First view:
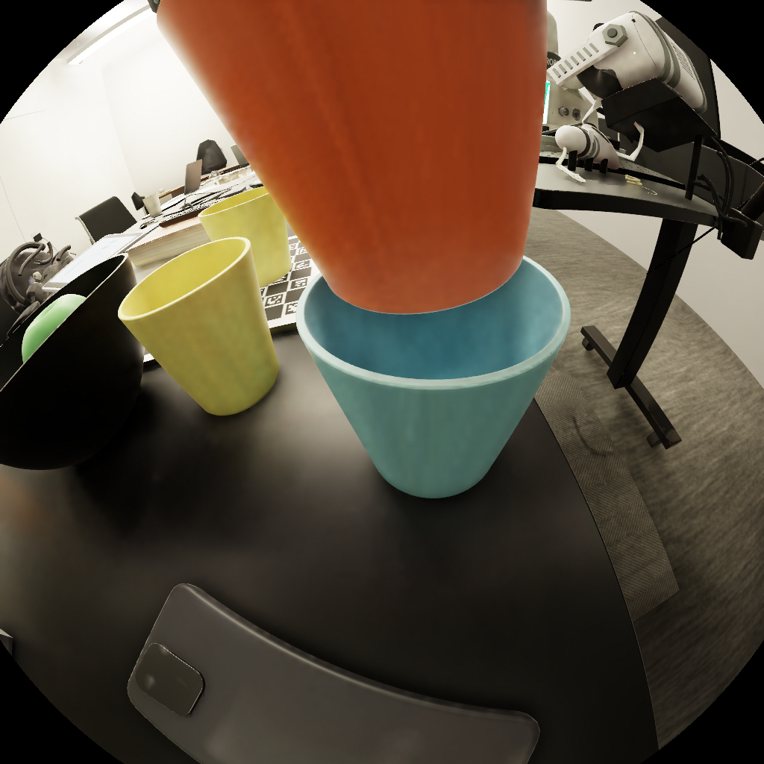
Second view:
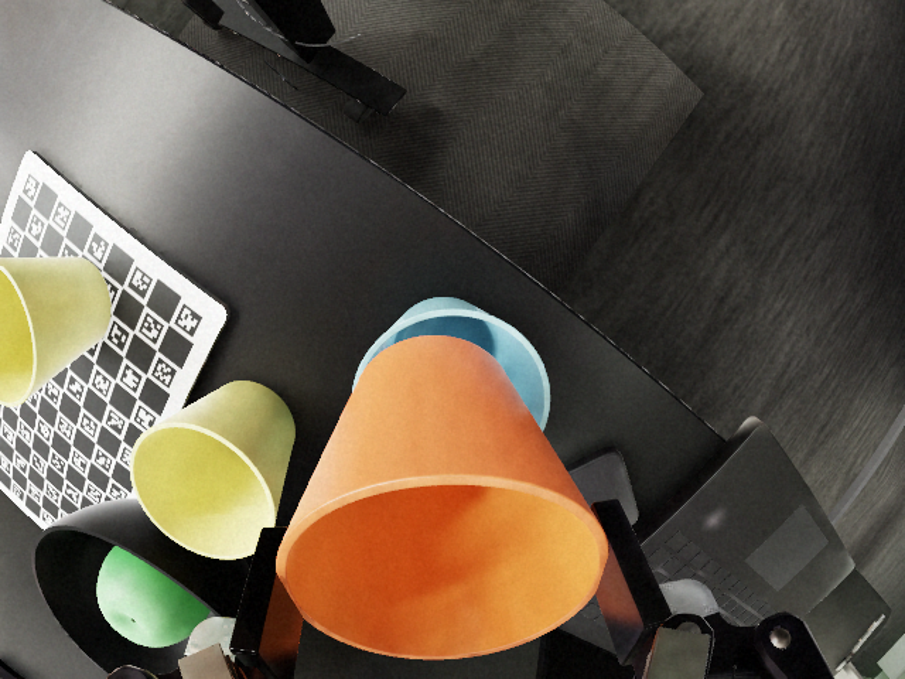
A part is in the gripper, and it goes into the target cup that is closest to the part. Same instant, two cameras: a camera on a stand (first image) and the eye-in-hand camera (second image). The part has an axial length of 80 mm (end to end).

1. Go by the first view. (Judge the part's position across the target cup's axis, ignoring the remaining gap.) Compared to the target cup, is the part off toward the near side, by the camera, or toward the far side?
Toward the far side, 8 mm.
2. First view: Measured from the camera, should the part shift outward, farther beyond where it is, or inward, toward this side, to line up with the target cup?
Inward
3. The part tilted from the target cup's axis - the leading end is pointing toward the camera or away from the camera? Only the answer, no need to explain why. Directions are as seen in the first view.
away
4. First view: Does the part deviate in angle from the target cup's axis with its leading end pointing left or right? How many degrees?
right, 6°
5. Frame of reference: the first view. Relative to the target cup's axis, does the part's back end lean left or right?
left
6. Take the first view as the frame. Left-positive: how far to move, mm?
-3 mm
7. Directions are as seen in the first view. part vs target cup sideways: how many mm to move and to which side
3 mm, right
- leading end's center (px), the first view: (422, 251)
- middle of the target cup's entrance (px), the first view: (433, 284)
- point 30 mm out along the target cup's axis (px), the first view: (427, 178)
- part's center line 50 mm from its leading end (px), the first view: (381, 78)
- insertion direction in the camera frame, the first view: [0.12, 0.68, 0.72]
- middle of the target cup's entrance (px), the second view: (452, 408)
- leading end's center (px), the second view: (433, 404)
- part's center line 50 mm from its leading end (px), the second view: (439, 503)
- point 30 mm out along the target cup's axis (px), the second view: (457, 446)
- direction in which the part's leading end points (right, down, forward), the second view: [-0.07, -0.44, 0.90]
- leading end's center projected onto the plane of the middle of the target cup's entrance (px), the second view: (433, 397)
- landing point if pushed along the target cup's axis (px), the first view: (423, 271)
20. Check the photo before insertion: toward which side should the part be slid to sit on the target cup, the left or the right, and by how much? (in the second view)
The right, 7 mm
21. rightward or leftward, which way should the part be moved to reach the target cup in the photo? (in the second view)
rightward
